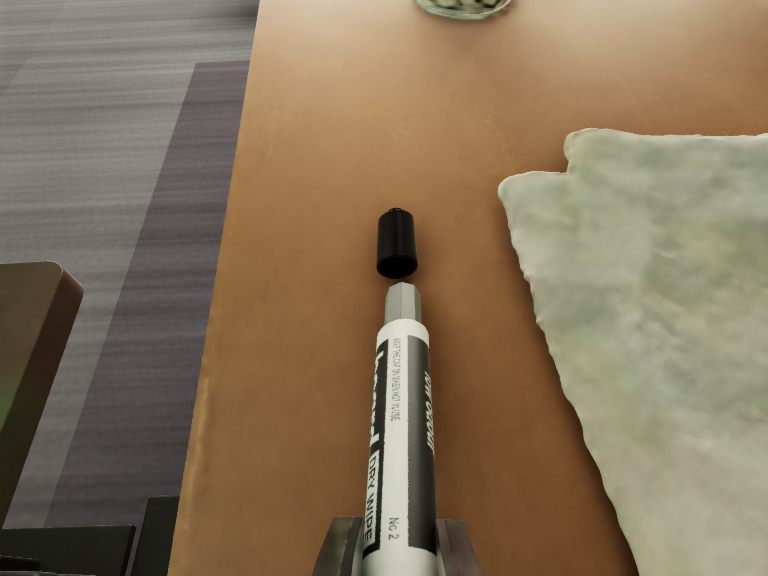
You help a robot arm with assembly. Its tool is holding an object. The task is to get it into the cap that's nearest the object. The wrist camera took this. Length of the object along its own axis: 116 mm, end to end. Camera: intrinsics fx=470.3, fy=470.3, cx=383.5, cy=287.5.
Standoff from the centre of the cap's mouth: 14 mm
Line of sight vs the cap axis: 54°
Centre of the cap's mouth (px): [397, 267]
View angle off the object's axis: 37°
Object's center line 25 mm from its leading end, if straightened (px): [405, 353]
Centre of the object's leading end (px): [403, 295]
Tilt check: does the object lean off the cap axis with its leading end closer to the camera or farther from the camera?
Farther
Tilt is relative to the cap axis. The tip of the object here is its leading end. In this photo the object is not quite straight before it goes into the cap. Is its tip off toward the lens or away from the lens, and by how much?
Away from the lens, 21°
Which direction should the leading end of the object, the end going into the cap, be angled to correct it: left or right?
left
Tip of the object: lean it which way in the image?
Left
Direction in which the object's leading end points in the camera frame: [0.04, -0.59, 0.81]
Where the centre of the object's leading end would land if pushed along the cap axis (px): [402, 266]
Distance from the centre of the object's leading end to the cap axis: 2 mm
